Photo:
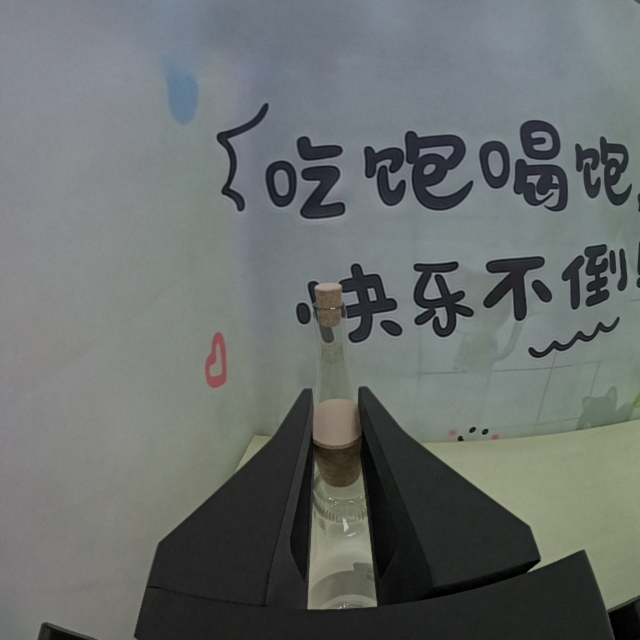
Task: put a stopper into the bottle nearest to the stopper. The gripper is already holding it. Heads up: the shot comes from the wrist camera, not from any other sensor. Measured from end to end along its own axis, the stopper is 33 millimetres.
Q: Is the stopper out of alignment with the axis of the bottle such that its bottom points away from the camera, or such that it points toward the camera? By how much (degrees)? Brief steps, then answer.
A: If it were straight, the stopper would be seen about 42° from end-on
It's seen about 31° from end-on
Its back end leans 42 - 31 = 11° toward the camera, so its bottom points away from the camera
Answer: 11° away
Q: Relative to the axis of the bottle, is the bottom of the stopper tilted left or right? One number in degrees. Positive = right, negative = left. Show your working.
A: Bottom at (340, 471)
30 mm back along its center line: (336, 427)
If it were straight, that would be at (337, 416)
The difference has a component of 0.8 px left
At about 2.83 px/mm, that's 0.8 / 2.83 = 0.3 mm
Its back end leans asin(0.3 / 30) = 1° that way, so its bottom points right
Answer: 1
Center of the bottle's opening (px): (344, 477)
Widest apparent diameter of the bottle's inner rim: 52 px
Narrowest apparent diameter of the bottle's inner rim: 38 px
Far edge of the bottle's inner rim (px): (343, 459)
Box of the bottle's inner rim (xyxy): [319, 459, 370, 497]
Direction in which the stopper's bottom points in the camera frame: [0.09, 0.85, 0.52]
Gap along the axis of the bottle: 4.6 mm
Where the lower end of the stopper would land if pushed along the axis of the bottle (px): (341, 478)
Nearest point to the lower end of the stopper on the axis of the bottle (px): (344, 470)
